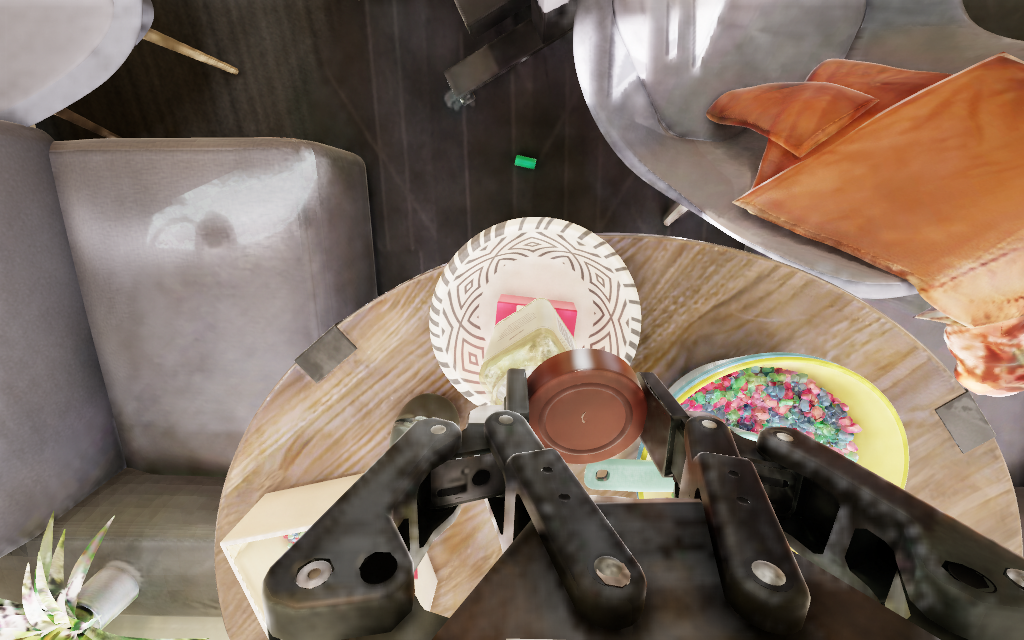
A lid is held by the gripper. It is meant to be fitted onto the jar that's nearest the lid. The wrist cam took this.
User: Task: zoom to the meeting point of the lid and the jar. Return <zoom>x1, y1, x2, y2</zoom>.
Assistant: <zoom>400, 210, 690, 500</zoom>
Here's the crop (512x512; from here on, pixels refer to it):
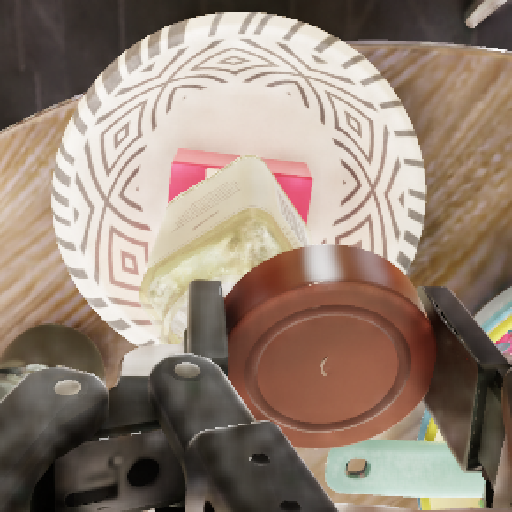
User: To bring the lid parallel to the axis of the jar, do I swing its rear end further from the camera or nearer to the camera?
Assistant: Nearer
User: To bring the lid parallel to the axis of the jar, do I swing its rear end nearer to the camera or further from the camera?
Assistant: Nearer
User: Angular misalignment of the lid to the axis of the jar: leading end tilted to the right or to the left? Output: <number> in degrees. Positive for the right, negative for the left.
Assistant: -1.9
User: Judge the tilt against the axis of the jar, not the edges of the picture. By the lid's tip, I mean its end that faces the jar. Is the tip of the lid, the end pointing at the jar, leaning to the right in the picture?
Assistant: No
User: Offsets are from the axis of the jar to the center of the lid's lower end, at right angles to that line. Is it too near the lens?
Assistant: Yes
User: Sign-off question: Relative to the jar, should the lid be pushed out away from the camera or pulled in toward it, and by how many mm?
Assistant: Out away from the camera, 12.0 mm
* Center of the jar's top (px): [237, 348]
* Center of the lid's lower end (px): [317, 331]
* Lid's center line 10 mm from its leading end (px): [325, 363]
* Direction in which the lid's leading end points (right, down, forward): [-0.01, -0.50, 0.87]
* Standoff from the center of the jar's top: 19.5 mm
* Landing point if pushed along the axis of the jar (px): [309, 296]
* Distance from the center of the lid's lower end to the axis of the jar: 22.3 mm
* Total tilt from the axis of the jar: 15.4 degrees
